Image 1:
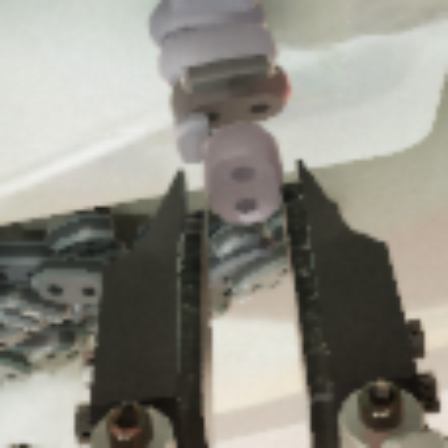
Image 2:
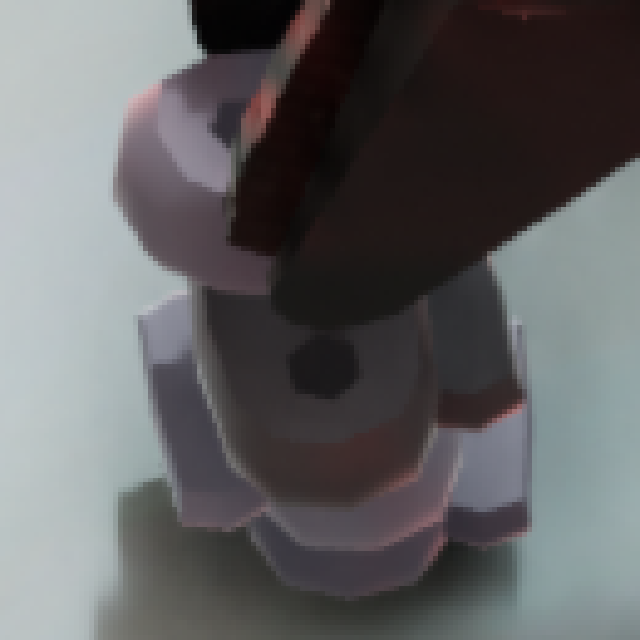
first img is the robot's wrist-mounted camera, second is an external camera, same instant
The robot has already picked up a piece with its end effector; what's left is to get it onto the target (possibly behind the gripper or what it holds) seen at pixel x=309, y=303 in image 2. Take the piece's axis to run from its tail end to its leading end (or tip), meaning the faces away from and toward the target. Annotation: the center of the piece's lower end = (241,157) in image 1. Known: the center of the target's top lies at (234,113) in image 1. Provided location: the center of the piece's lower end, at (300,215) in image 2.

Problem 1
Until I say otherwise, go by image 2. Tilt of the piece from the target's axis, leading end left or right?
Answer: left
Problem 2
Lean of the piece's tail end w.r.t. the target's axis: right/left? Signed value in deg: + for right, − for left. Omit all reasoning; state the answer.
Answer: 15
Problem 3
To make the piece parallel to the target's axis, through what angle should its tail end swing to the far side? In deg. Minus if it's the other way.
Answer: -8
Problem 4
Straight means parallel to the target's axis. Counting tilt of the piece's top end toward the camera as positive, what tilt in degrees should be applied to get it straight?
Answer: 8°
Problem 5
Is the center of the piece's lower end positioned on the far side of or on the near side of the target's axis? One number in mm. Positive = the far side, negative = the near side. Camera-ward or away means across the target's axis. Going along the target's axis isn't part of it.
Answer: 0.2
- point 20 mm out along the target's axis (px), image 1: (254,217)
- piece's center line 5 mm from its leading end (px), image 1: (243,180)
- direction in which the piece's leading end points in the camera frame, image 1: [-0.08, -0.66, 0.74]
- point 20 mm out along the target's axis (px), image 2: (292,99)
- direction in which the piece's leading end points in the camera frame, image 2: [-0.16, 0.60, 0.79]
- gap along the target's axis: 8.8 mm
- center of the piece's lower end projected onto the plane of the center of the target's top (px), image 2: (307,300)
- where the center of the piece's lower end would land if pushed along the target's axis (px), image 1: (233,113)
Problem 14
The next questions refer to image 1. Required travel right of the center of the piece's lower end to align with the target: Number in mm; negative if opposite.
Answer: 0.2
